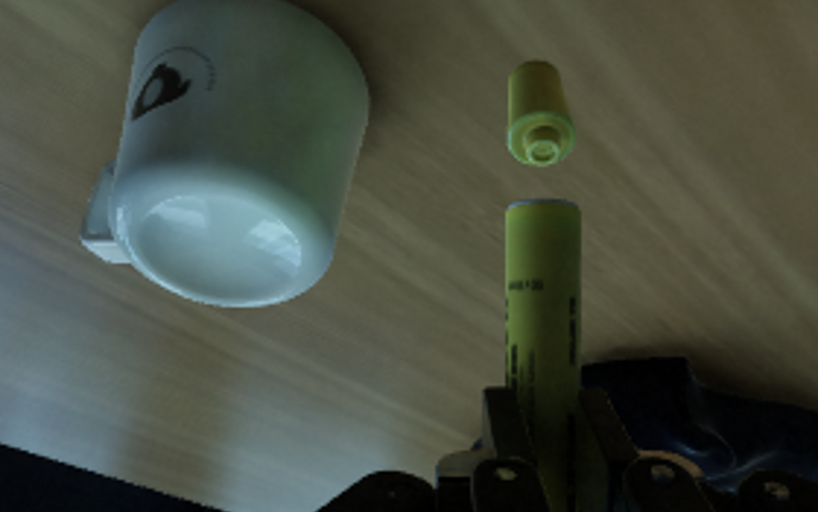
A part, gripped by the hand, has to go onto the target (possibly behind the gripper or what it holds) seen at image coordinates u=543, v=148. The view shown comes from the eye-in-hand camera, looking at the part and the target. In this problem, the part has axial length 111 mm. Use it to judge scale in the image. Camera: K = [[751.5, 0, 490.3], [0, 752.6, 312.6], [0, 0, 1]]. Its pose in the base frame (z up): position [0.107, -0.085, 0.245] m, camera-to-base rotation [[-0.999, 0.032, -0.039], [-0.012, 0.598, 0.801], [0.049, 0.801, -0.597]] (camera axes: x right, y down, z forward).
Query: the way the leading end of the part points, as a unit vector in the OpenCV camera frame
[0.01, -0.99, 0.13]
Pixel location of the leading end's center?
(543, 207)
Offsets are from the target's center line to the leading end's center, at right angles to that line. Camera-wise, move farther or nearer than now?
Farther
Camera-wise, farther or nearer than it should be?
Nearer
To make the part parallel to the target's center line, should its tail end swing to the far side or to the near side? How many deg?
28.4° to the near side
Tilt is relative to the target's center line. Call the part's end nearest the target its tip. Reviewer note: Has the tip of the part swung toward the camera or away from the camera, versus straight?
The tip has swung 28.4° toward the camera.
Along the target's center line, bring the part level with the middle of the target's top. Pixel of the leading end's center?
(534, 140)
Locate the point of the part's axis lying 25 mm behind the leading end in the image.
(542, 310)
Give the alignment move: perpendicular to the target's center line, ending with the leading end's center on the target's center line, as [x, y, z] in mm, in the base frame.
[-2.5, 2.8, 0.0]
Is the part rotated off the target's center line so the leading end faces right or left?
right
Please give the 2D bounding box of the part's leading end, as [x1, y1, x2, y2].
[505, 196, 580, 217]
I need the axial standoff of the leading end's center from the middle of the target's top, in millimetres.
24.5
